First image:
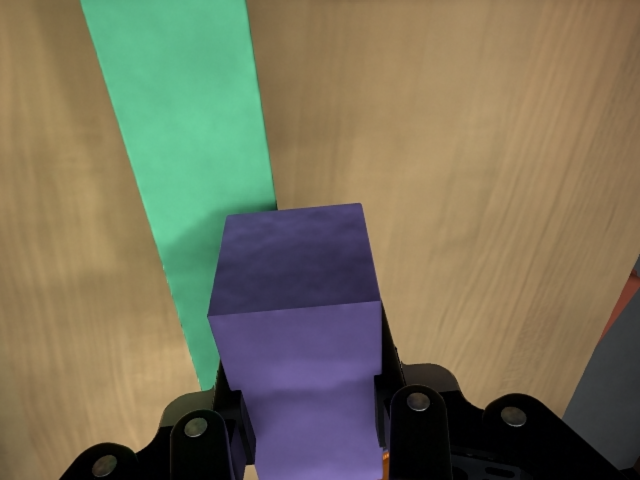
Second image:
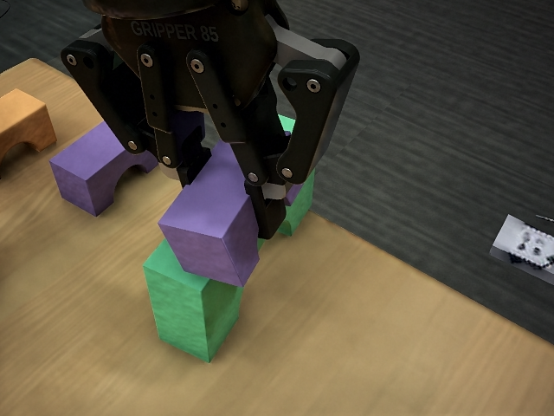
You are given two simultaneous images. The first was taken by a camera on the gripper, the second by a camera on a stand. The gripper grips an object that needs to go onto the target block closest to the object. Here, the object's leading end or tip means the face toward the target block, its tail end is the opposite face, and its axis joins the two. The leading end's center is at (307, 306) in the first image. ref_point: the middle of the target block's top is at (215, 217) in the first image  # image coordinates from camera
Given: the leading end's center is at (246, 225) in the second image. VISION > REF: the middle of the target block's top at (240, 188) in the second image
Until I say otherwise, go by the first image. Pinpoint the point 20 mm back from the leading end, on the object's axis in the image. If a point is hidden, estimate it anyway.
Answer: (308, 357)

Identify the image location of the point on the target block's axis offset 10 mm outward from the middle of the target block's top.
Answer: (218, 233)

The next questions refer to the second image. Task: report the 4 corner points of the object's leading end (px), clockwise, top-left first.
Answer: (248, 173), (305, 183), (243, 287), (183, 271)

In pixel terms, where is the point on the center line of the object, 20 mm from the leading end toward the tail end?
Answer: (236, 199)

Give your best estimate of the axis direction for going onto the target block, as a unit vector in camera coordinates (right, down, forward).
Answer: [-0.02, 0.69, 0.73]

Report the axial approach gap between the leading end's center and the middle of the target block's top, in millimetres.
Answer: 10.2 mm

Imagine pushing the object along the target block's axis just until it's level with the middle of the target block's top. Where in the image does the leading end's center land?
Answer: (246, 237)

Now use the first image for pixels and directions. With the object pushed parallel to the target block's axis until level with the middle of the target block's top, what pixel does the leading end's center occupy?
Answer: (299, 288)

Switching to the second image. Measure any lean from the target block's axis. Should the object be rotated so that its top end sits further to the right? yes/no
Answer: yes

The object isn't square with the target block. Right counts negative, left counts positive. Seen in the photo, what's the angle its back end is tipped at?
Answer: 14.1°

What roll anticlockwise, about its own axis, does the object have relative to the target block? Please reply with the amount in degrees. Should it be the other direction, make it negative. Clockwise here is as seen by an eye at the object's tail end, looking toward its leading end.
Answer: 0.6

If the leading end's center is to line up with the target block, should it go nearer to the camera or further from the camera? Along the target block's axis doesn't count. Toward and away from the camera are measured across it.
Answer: further

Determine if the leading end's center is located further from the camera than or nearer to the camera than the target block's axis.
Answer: nearer

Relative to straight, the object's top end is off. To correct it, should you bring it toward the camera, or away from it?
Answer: toward

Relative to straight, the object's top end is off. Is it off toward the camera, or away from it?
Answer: away

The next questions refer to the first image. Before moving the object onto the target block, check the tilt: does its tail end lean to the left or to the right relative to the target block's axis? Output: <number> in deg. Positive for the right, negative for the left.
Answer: -13.6

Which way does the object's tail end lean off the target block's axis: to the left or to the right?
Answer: left

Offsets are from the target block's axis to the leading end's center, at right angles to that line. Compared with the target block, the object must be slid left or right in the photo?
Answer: Left
